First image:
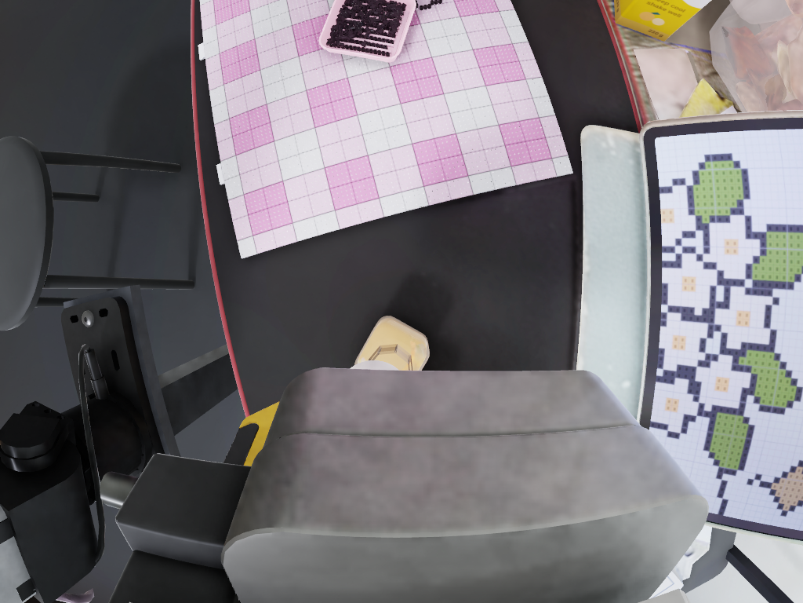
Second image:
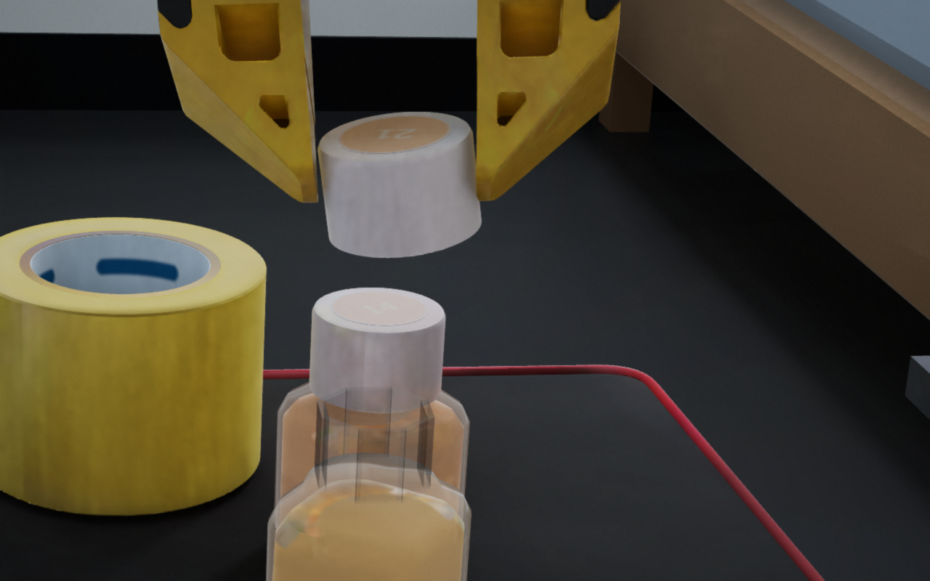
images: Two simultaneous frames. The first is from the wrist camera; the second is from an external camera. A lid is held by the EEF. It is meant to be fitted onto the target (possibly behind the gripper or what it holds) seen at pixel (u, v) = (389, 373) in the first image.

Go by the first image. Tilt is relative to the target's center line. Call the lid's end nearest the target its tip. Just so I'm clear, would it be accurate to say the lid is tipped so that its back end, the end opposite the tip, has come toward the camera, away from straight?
Yes
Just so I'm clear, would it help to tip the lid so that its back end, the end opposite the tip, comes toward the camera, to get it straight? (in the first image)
No
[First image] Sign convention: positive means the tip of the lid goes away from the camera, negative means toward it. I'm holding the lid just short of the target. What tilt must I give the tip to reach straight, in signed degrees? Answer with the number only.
-5
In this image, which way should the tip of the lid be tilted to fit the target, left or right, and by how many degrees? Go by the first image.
Right, 8 degrees
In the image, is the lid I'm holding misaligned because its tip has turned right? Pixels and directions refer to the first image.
No
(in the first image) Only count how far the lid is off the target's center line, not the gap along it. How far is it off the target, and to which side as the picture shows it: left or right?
4 mm to the left
